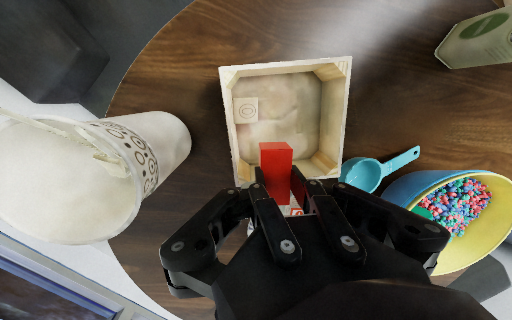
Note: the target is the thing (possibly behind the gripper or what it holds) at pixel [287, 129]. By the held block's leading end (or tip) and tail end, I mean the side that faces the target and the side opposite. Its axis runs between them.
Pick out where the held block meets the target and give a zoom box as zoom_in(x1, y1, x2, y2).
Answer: zoom_in(120, 10, 390, 280)
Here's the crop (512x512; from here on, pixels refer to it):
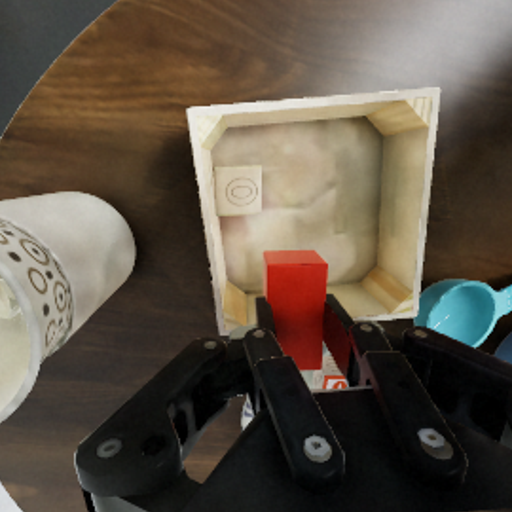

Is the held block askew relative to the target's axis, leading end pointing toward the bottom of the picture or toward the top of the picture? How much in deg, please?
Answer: Down, 1°

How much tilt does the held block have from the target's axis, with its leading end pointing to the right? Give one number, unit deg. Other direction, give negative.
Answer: -1

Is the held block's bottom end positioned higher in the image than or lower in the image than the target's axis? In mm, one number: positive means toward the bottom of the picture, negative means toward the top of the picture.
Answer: 40

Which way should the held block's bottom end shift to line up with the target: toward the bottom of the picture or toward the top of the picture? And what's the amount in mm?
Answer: Up, 40 mm

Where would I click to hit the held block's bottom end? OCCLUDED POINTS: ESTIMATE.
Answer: (288, 299)

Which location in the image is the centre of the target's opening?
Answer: (316, 226)

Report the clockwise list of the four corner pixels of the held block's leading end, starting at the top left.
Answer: (262, 250), (315, 248), (310, 343), (263, 345)

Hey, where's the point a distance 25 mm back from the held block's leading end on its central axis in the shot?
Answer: (295, 318)

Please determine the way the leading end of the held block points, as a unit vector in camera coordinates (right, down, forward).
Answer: [-0.07, -0.34, 0.94]

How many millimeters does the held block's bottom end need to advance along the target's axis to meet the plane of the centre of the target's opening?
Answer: Hard to tell at this size: probably 12 to 32 mm. A closer look would settle it.

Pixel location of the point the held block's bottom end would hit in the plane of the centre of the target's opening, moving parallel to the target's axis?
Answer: (284, 290)

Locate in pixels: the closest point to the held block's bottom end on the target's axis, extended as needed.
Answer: (322, 230)

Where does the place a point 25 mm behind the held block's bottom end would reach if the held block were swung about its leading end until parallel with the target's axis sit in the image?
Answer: (294, 319)
